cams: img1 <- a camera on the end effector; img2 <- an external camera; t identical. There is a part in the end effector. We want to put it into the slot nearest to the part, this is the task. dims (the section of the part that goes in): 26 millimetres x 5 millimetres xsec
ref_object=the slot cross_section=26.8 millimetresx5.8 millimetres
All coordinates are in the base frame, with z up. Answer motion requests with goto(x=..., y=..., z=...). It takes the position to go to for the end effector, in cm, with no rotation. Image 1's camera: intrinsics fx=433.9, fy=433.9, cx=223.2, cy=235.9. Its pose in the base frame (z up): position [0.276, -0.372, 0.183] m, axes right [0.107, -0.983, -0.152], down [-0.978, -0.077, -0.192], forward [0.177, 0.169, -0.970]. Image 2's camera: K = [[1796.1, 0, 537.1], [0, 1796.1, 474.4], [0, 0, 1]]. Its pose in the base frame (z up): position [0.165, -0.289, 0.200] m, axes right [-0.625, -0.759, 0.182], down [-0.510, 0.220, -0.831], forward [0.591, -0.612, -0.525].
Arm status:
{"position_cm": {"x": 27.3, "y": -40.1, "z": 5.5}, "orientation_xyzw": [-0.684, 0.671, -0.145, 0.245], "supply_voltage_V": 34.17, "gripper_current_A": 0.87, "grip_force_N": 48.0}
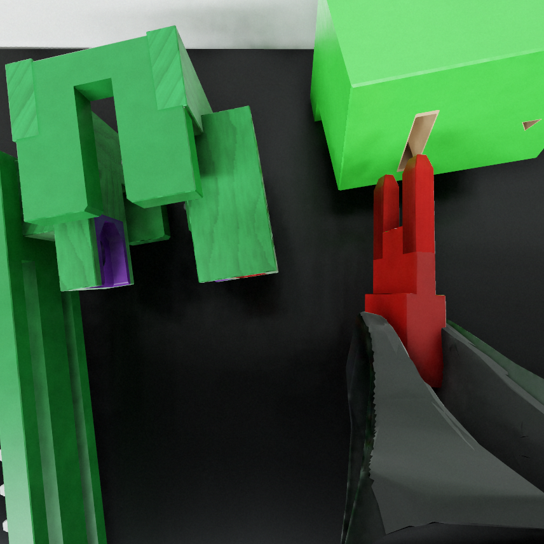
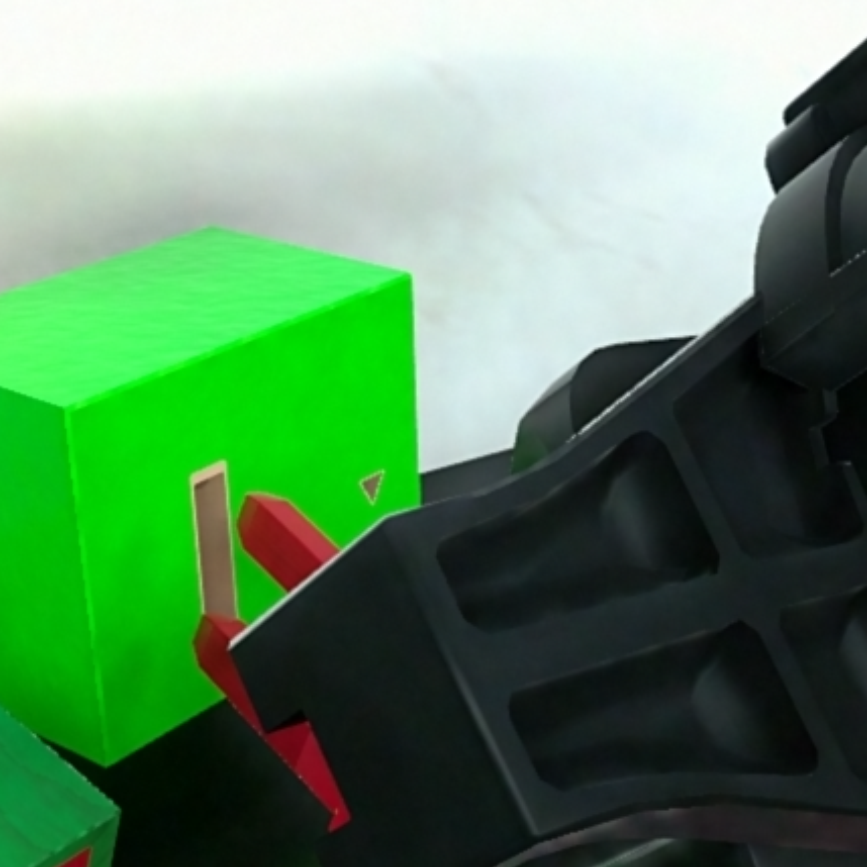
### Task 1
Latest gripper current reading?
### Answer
0.87 A
